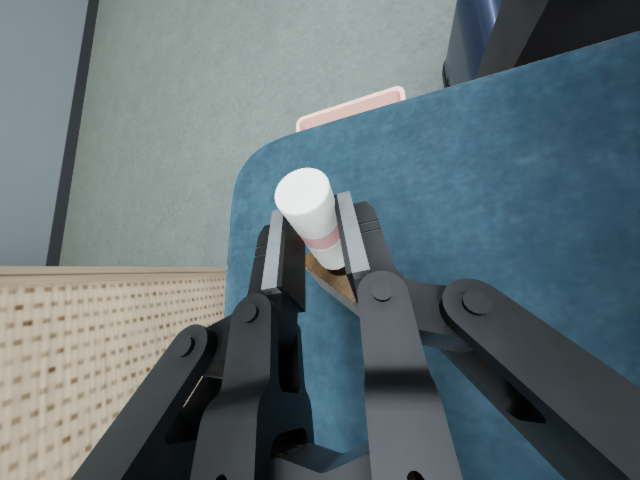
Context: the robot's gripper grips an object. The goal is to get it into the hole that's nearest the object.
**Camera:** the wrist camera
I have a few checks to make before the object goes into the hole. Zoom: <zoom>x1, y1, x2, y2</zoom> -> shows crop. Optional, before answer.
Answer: <zoom>240, 160, 400, 320</zoom>
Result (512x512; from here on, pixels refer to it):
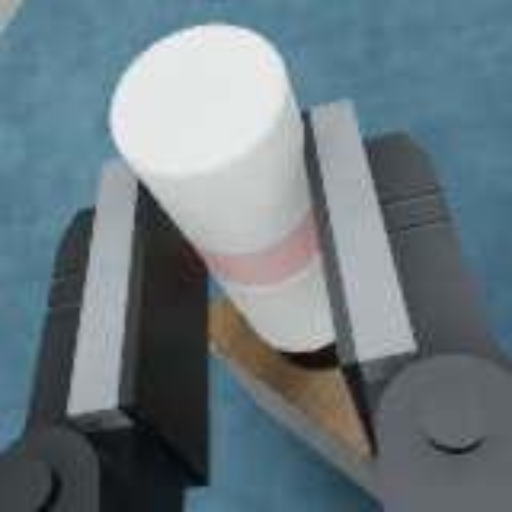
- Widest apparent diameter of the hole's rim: 116 px
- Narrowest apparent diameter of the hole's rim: 104 px
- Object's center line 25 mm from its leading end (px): (270, 240)
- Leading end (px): (302, 300)
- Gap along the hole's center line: 13.8 mm
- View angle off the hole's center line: 26.8°
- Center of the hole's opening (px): (321, 315)
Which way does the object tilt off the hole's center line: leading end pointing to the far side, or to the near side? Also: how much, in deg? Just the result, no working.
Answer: 4.6° to the far side
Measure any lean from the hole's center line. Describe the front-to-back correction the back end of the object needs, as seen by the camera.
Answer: Leaning away from the camera
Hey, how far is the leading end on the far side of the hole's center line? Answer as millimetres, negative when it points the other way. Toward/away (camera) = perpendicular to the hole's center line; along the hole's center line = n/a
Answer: -2.7
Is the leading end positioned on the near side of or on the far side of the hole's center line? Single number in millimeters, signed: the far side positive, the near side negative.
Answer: -2.7
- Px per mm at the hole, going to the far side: 4.5
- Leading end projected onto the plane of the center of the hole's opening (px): (316, 330)
